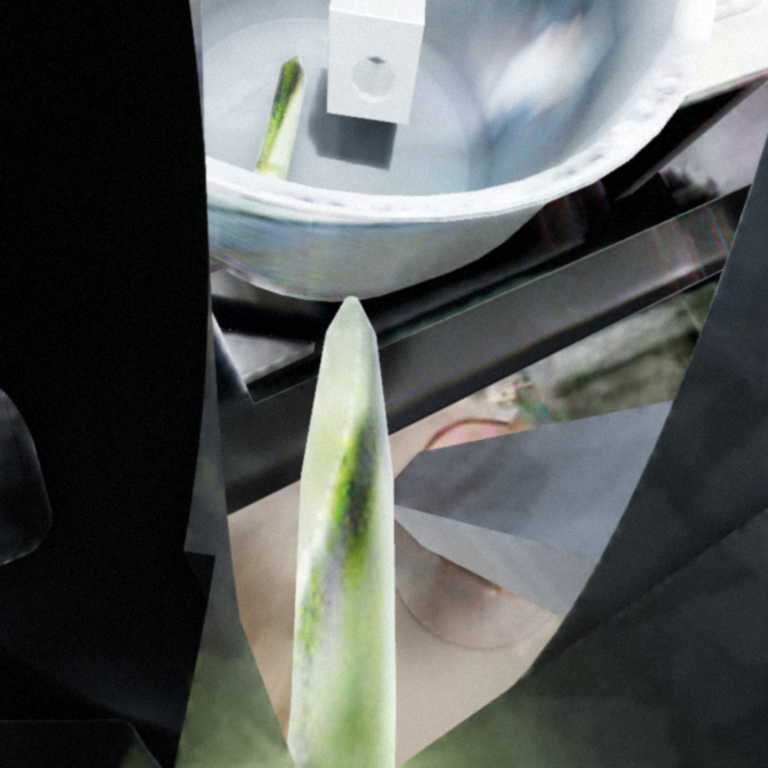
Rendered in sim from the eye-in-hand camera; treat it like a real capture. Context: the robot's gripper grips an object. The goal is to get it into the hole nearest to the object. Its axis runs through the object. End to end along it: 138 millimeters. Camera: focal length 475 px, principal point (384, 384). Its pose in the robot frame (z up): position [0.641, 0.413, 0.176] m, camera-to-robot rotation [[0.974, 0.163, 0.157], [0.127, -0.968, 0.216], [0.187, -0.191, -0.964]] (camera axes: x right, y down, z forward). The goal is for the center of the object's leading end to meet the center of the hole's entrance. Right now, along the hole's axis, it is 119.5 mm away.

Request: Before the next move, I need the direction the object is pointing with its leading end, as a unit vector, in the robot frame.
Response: [-0.06, 0.92, -0.38]

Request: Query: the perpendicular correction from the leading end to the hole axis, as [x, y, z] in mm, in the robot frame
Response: [-2.3, 1.0, 2.8]

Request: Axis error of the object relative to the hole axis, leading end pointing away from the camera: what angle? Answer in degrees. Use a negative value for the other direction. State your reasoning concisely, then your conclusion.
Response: Leading end at (351, 300)
50 mm back along its center line: (345, 461)
If it were straight, that would be at (332, 462)
The difference has a component of 2.6 px toward the camera
At about 1.71 px/mm, that's 2.6 / 1.71 = 1.5 mm
Its rear end leans asin(1.5 / 50) = 2° that way, so its leading end points away from the camera
Answer: 2

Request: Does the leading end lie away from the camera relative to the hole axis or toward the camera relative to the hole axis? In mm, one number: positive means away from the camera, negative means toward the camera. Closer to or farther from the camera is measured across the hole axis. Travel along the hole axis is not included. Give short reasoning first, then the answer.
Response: Leading end at (351, 300), hole at (373, 80)
Gap along the axis ≈ 119.5 mm
Pushed straight in, it lands at (377, 89)
Its miss has a component of 7.8 px away from the camera
Scale that way ≈ 2.53 px/mm
Offset = 7.8 / 2.53 = 3.1 mm
Answer: 3.1

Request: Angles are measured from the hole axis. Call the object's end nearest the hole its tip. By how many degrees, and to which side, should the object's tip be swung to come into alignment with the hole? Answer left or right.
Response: 3 degrees, right

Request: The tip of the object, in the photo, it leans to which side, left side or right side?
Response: left
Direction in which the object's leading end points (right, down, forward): [-0.01, -0.83, 0.55]
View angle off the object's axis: 46°
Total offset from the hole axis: 3.8 mm
